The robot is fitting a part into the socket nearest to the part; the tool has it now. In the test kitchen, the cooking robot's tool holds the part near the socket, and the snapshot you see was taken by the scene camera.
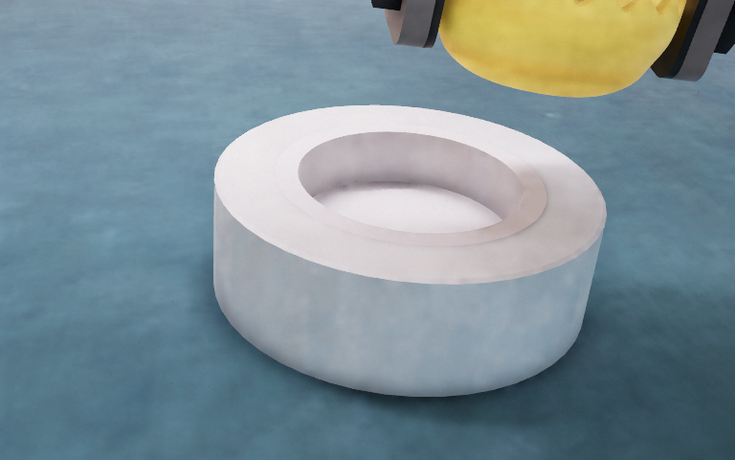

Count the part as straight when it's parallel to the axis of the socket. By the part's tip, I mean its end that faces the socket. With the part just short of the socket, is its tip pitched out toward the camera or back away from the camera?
Out toward the camera

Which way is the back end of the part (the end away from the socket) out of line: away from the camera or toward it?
Away from the camera

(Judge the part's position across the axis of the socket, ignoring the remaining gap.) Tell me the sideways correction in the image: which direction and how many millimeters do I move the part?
Left, 21.5 mm

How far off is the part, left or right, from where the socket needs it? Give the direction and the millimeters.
21.5 mm right

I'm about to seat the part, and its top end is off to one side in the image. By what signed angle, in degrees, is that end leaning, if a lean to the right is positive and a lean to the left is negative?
3°

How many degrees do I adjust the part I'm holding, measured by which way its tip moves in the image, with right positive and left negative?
3°
